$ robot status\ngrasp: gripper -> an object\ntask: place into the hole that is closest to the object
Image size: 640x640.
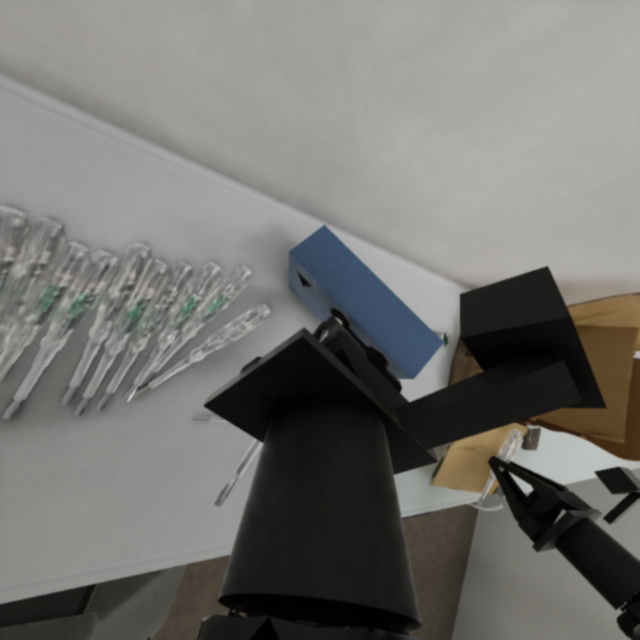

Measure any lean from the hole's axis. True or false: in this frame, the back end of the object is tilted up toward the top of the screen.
False
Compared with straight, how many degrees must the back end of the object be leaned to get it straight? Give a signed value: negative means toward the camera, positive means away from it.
+10°
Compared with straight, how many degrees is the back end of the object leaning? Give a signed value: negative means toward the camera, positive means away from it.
-10°
